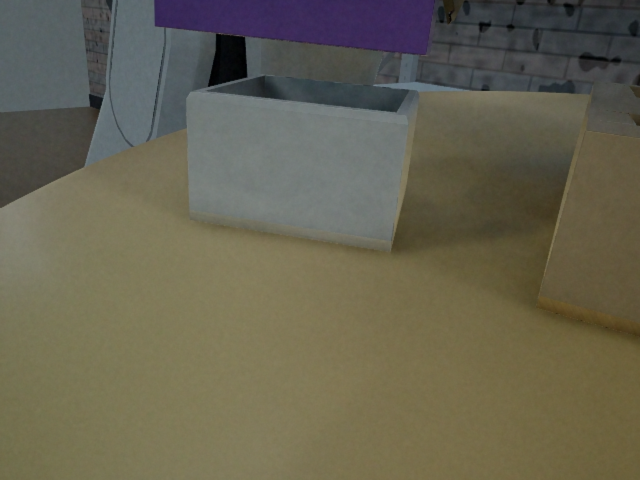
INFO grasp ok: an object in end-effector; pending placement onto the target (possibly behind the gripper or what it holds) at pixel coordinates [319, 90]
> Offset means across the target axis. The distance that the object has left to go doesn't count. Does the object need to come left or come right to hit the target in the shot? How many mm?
Right, 2 mm
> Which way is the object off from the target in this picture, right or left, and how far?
Left, 2 mm
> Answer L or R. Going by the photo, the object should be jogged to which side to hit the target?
R
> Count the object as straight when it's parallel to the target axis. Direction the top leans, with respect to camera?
Away from the camera.
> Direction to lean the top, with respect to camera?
Toward the camera.
